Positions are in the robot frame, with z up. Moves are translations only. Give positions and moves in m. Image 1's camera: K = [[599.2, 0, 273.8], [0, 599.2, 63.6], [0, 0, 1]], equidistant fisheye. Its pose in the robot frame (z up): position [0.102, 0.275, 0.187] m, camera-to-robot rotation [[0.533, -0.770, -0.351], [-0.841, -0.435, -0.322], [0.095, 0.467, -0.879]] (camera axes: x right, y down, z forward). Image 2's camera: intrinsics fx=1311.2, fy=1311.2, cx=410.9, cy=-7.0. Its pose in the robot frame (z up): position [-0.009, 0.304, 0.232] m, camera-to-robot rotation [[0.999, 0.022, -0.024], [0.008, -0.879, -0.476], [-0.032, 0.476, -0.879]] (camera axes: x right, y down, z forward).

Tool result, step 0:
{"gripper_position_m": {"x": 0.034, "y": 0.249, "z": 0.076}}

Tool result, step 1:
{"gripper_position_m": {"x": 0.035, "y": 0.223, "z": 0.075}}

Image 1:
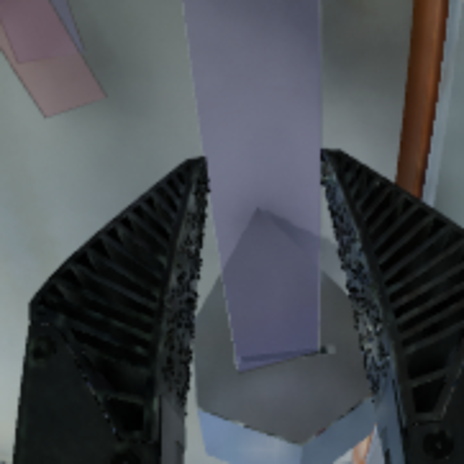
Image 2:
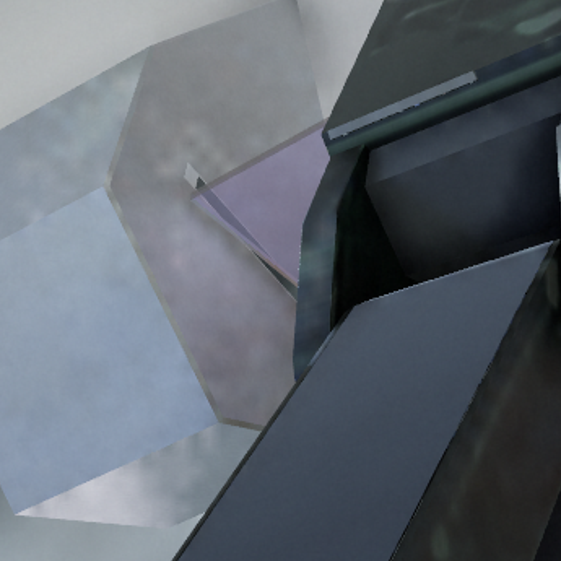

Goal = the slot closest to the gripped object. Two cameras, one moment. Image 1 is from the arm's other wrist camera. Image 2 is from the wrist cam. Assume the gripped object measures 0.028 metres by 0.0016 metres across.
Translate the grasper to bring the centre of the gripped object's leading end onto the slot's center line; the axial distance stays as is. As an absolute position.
{"x": 0.036, "y": 0.221, "z": 0.071}
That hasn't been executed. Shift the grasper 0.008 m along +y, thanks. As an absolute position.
{"x": 0.035, "y": 0.231, "z": 0.075}
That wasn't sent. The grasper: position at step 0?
{"x": 0.034, "y": 0.249, "z": 0.076}
